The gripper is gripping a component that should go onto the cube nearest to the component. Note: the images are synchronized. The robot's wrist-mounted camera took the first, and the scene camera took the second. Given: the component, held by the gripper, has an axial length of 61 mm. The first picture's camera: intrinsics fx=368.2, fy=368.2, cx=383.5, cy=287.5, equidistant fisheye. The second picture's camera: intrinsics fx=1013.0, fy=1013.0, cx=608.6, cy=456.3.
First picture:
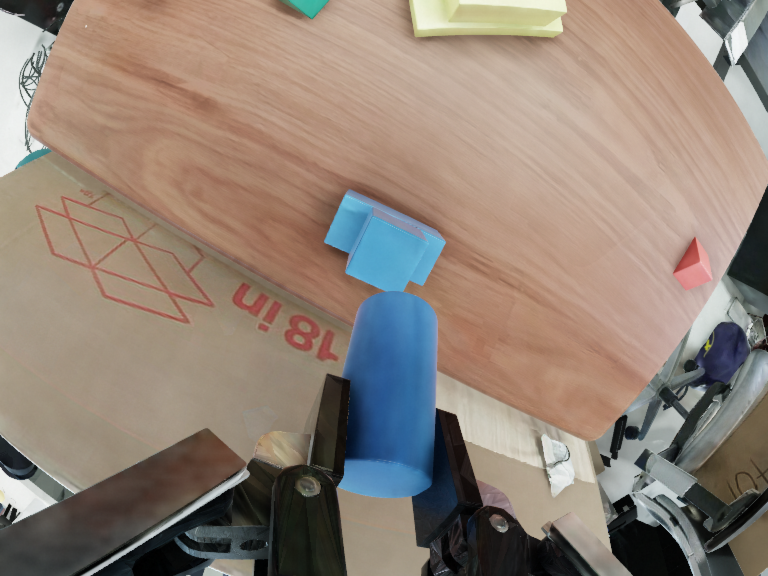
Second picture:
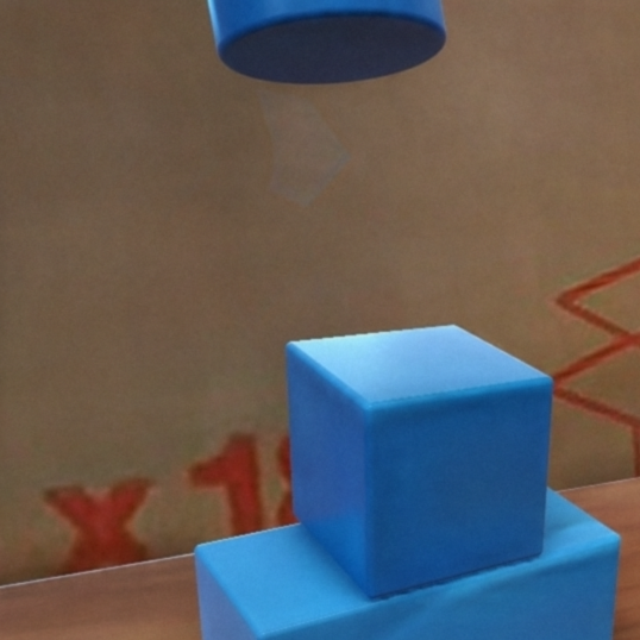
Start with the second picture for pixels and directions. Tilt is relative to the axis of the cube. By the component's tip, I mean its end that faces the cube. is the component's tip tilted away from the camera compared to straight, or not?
no

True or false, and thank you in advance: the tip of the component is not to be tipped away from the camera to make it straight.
False

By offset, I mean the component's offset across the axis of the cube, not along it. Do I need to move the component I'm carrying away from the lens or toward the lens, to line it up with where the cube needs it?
I need to move it toward the lens.

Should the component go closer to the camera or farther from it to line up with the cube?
Closer

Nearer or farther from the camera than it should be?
farther

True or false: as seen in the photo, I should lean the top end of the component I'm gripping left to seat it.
False

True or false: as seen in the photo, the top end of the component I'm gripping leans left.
True

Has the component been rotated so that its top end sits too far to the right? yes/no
no

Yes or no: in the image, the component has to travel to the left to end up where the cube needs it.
No

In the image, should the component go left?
No

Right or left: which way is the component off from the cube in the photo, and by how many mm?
Left, 10.7 mm
